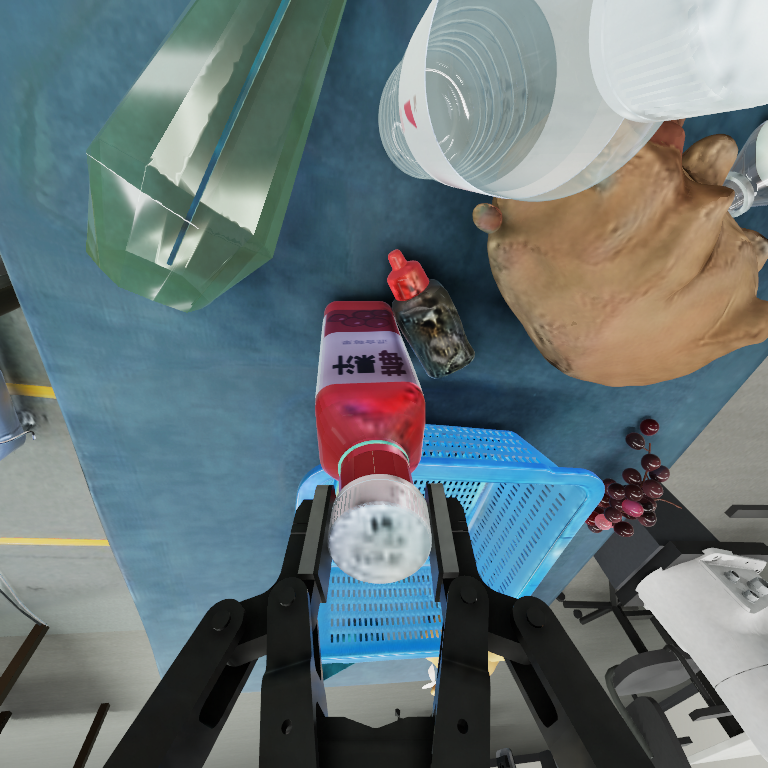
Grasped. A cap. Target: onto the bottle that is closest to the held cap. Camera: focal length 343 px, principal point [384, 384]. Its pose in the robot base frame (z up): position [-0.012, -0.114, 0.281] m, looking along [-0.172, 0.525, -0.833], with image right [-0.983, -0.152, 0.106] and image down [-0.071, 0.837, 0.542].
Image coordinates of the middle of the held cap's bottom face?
[380, 514]

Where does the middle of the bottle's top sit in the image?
[377, 499]

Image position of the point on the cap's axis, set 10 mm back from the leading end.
[379, 532]

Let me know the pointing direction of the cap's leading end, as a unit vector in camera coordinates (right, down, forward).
[0.00, -0.34, 0.94]

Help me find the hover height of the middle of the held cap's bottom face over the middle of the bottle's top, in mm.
10

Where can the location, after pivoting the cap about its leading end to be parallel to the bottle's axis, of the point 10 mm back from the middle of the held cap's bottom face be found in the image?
[382, 536]

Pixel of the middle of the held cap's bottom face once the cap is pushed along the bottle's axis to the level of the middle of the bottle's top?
[377, 496]

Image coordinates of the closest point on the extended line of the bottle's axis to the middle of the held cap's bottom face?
[379, 518]

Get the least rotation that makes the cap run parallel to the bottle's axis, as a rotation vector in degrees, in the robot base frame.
[-12, -8, 0]

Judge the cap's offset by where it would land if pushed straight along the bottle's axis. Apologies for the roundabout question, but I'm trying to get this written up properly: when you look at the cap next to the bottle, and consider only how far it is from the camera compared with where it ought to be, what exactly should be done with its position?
Move it farther from the camera

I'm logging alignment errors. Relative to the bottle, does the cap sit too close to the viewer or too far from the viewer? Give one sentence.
It sits too close to the viewer.

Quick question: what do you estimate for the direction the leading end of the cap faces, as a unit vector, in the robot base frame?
[-0.14, 0.21, -0.97]

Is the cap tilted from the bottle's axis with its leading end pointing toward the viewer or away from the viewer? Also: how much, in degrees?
14° away

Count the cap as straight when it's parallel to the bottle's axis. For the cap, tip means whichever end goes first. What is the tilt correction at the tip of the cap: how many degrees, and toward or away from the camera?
14° toward the camera

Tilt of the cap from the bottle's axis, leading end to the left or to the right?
right

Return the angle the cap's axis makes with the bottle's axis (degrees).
15
